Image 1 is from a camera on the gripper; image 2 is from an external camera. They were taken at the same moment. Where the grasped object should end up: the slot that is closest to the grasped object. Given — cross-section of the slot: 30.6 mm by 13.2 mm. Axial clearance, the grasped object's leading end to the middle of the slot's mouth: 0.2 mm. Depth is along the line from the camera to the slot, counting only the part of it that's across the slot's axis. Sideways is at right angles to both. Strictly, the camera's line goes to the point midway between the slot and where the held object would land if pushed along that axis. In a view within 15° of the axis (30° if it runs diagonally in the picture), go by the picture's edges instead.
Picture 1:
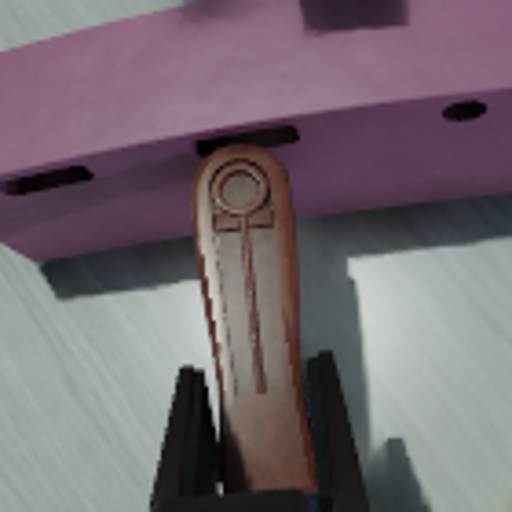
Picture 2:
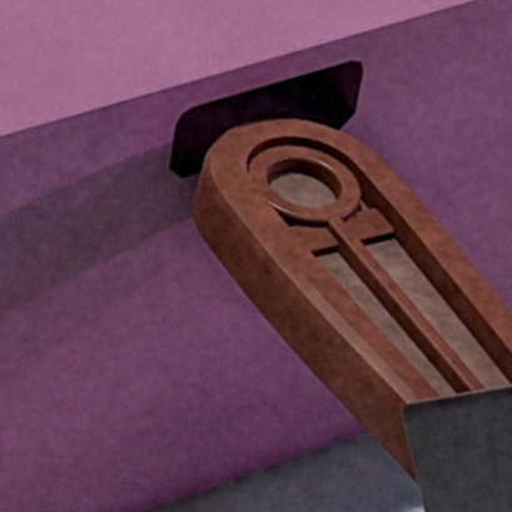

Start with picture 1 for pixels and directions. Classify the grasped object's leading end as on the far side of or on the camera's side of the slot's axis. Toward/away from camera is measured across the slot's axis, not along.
far side

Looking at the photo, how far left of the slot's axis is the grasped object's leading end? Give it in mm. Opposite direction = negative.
3

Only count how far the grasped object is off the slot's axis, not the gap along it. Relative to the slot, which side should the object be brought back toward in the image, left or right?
Right

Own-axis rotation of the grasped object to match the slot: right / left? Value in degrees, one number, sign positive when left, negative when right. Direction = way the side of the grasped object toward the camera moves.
7

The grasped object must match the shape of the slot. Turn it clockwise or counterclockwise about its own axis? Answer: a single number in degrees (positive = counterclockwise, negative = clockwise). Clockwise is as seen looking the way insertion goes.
7

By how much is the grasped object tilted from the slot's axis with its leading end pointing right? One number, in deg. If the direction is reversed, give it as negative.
0

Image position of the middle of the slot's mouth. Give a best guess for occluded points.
(245, 142)

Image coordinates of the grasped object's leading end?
(236, 148)

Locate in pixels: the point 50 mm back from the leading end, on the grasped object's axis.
(253, 317)

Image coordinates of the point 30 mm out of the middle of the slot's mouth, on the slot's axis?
(255, 241)

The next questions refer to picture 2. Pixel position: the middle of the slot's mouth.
(267, 119)

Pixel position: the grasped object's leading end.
(245, 142)

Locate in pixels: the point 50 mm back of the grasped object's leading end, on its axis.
(442, 377)

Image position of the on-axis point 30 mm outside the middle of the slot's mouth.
(381, 256)

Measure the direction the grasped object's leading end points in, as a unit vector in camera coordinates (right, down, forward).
[-0.52, -0.59, 0.61]

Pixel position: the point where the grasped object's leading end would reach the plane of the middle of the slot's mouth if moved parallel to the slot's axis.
(244, 141)

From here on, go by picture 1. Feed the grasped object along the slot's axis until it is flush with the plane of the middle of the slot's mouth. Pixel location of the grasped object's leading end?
(236, 147)

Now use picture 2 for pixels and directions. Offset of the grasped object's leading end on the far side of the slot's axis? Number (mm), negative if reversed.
1
